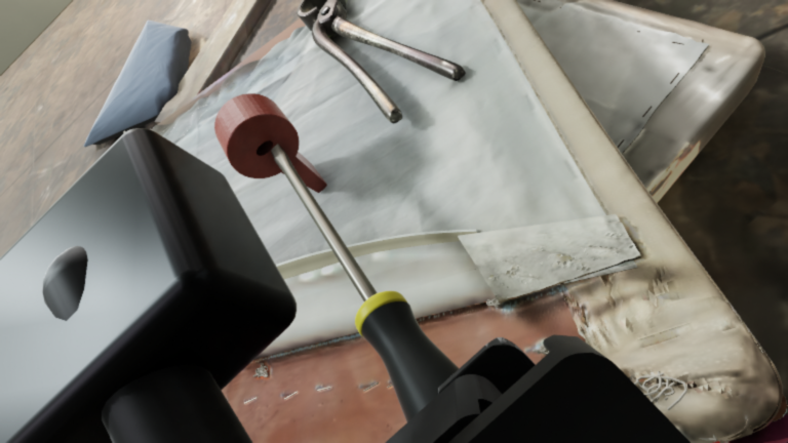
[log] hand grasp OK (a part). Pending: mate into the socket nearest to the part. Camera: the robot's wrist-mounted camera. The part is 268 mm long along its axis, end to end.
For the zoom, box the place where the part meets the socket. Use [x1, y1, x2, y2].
[220, 90, 330, 200]
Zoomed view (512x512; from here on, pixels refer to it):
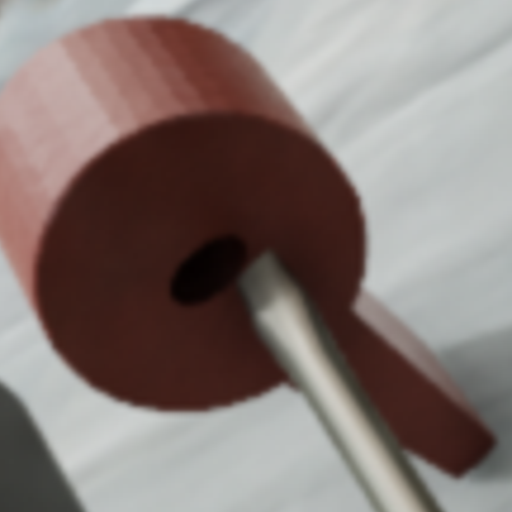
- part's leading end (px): [253, 267]
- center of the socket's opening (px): [208, 270]
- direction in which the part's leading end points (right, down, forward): [-0.49, -0.60, 0.64]
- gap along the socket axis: 2.7 mm
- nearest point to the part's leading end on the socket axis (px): [214, 279]
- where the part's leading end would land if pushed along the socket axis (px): [247, 258]
